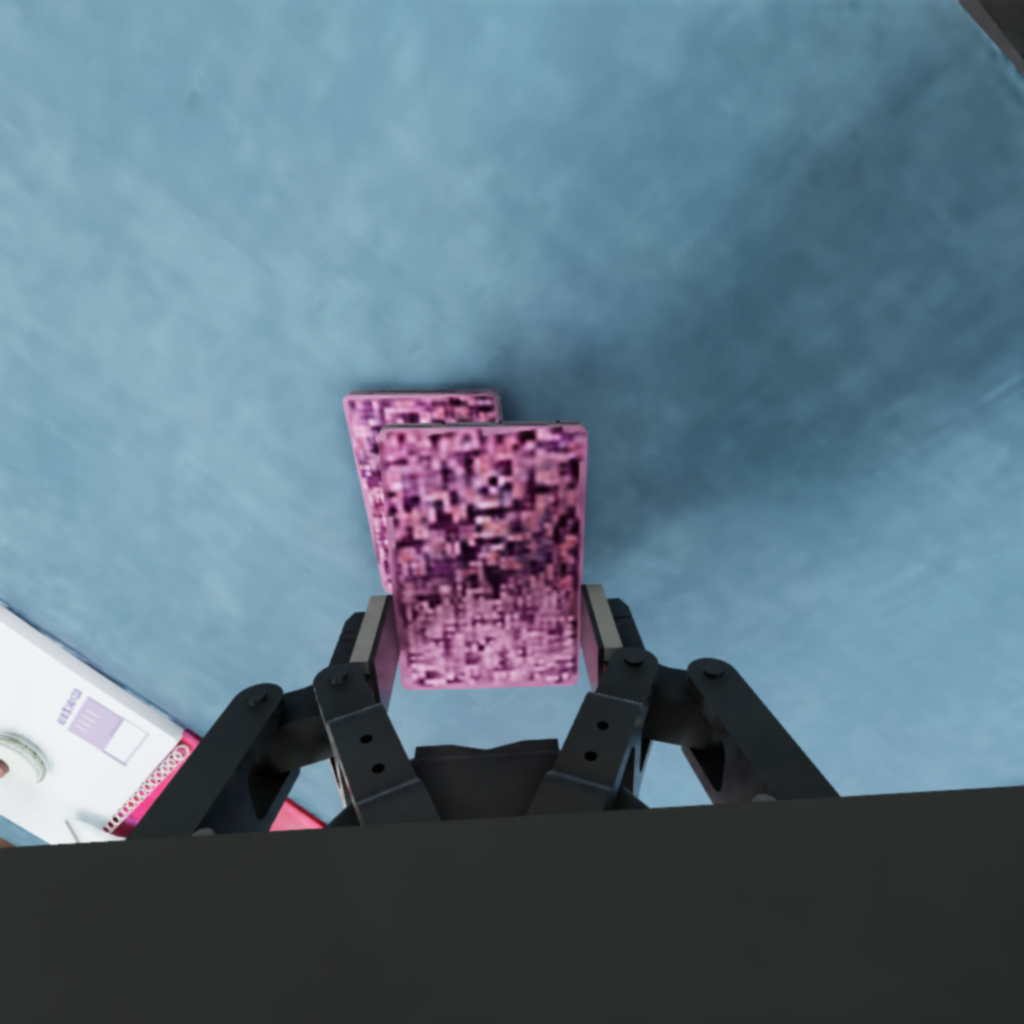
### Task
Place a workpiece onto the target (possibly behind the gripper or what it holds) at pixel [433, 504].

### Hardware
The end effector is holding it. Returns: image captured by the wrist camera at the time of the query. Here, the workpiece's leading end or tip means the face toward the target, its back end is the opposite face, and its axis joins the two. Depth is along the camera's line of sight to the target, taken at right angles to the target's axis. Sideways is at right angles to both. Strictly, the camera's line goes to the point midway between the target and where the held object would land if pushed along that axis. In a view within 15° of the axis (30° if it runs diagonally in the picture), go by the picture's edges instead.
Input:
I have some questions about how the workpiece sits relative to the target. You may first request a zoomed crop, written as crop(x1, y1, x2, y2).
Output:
crop(280, 260, 800, 780)
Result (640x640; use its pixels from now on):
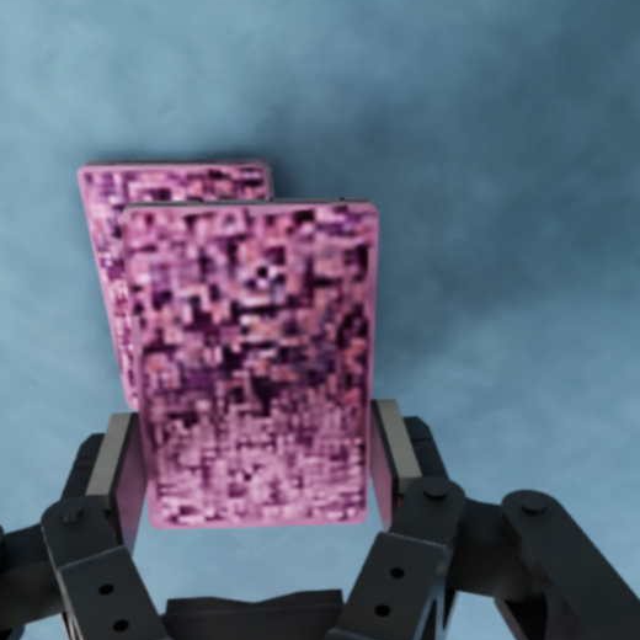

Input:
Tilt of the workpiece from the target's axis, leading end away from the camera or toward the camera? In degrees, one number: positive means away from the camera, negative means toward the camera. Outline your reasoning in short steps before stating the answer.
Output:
Leading end at [254, 370]
10 mm back along its center line: [254, 388]
If it were straight, that would be at [244, 392]
The difference has a component of 7.0 px toward the camera
At about 3.21 px/mm, that's 7.0 / 3.21 = 2.2 mm
Its back end leans asin(2.2 / 10) = 13° that way, so its leading end points away from the camera
Answer: 13

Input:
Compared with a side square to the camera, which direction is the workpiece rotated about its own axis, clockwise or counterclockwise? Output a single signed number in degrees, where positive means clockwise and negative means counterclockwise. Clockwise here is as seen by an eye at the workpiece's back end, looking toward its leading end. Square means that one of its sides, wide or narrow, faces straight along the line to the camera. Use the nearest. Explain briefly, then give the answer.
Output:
Across its leading end, its midline runs from [138, 372] to [370, 367]
Square to the camera, that would run from [138, 369] to [370, 370]
So it's rolled about 2° counterclockwise
Answer: -2

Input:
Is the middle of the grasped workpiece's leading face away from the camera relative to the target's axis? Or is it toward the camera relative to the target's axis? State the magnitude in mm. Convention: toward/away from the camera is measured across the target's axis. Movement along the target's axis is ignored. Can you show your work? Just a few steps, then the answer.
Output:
Leading end at [254, 370], target at [189, 301]
Gap along the axis ≈ 44.6 mm
Pushed straight on, it lands at [290, 289]
Its miss has a component of 59.3 px toward the camera
Scale that way ≈ 2.69 px/mm
Offset = 59.3 / 2.69 = 22.0 mm
Answer: toward, 22.0 mm

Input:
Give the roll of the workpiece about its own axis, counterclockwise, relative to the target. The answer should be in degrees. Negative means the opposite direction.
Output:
-3

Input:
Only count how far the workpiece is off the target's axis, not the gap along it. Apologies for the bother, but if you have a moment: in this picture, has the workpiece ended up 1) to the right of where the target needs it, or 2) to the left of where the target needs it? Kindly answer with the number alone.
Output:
1

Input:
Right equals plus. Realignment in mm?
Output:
-25.8 mm

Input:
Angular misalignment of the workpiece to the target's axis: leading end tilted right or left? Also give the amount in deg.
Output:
left, 9°

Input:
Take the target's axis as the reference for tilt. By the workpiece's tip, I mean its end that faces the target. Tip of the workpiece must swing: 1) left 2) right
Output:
2

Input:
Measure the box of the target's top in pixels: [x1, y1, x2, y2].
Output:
[74, 164, 291, 421]

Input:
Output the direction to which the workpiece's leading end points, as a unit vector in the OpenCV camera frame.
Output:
[-0.03, -0.39, 0.92]

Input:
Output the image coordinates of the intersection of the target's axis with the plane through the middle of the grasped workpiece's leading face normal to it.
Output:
[136, 379]
